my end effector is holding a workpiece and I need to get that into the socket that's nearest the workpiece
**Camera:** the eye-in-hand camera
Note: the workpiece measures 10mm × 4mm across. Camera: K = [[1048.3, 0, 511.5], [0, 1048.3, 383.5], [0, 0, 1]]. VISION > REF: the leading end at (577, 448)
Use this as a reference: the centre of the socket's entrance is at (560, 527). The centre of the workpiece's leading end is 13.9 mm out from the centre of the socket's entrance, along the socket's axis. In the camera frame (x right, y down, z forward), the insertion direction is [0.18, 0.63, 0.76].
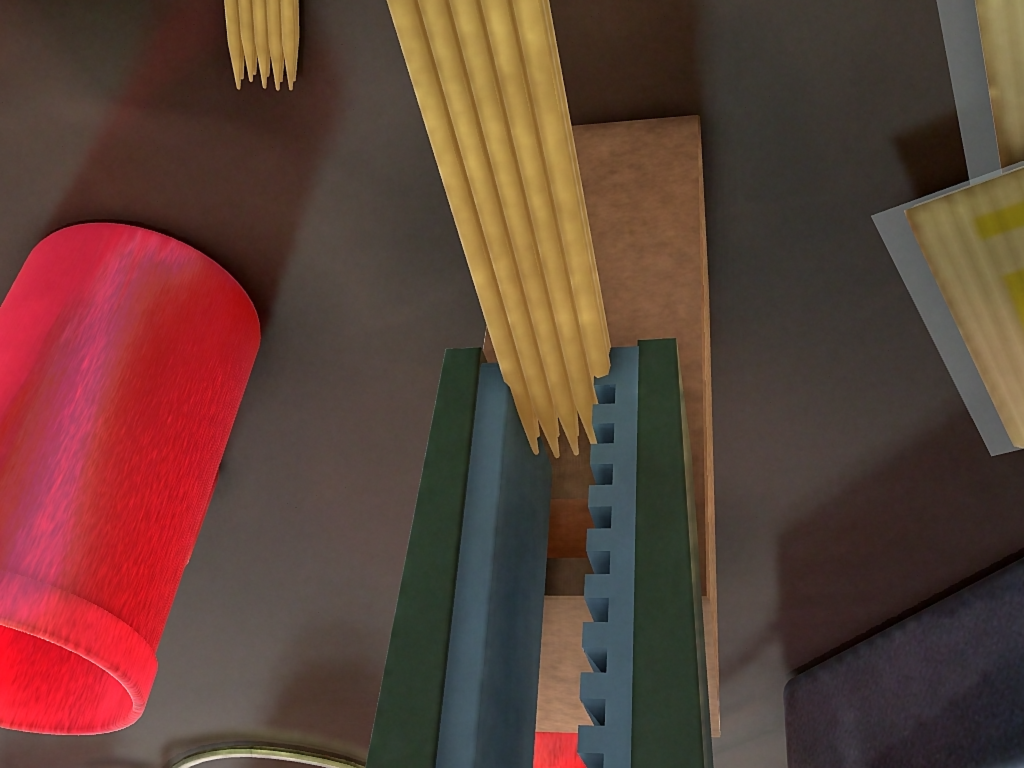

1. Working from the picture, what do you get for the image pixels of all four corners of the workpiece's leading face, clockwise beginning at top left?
(536, 438), (620, 435), (620, 457), (534, 460)
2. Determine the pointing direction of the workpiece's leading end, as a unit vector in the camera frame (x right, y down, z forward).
[0.19, 0.63, 0.76]
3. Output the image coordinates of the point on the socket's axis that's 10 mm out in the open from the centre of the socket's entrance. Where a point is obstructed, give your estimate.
(546, 477)
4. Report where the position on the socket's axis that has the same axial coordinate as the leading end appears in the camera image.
(541, 456)
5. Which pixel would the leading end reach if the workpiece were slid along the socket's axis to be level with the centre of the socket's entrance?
(593, 520)
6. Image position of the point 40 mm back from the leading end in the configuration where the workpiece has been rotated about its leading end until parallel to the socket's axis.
(506, 128)
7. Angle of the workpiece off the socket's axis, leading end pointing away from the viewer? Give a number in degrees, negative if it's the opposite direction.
0.0
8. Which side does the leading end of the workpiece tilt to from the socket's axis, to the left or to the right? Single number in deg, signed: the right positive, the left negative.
0.5
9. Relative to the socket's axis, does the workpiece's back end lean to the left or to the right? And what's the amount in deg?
Left, 0.5°
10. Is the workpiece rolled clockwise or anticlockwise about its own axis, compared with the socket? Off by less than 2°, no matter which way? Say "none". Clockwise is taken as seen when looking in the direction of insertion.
none
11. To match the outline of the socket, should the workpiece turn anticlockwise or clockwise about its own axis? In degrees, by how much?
Clockwise, 0.8°
